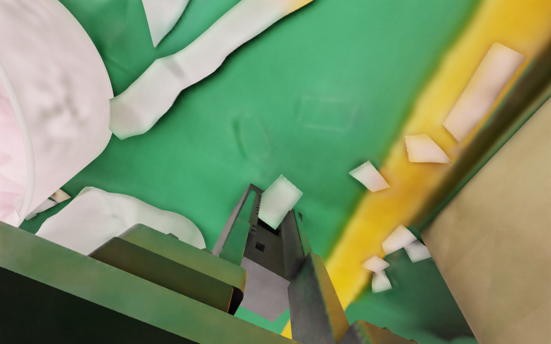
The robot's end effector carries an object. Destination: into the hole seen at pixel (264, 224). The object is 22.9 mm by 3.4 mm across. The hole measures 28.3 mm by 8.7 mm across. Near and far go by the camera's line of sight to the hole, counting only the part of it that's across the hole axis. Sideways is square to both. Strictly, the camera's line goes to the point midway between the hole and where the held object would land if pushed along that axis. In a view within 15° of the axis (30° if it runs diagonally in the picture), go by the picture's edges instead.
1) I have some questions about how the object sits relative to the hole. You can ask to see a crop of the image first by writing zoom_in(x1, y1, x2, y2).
zoom_in(220, 150, 330, 260)
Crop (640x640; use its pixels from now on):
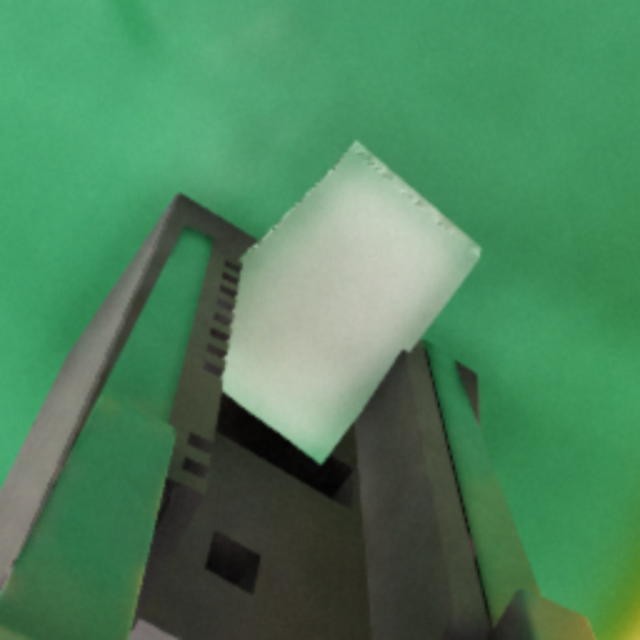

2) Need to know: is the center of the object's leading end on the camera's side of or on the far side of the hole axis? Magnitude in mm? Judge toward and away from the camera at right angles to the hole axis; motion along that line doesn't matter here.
Camera's side, 10 mm

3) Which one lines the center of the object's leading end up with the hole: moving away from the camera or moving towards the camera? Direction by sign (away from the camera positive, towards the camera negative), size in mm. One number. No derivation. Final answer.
10

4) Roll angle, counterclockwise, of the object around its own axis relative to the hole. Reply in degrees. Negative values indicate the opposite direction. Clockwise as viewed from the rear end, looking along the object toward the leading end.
-8

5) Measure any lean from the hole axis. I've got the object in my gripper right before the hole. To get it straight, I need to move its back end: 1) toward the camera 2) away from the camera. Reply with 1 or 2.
2

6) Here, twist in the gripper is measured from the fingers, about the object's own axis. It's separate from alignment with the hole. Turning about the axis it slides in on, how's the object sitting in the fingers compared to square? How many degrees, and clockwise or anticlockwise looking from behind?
8 degrees clockwise
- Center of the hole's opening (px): [260, 434]
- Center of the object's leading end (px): [245, 399]
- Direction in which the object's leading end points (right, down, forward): [-0.57, 0.71, 0.42]
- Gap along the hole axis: 9 mm
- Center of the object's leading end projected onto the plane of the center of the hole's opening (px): [205, 452]
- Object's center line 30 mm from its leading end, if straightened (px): [388, 213]
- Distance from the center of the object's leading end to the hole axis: 11 mm
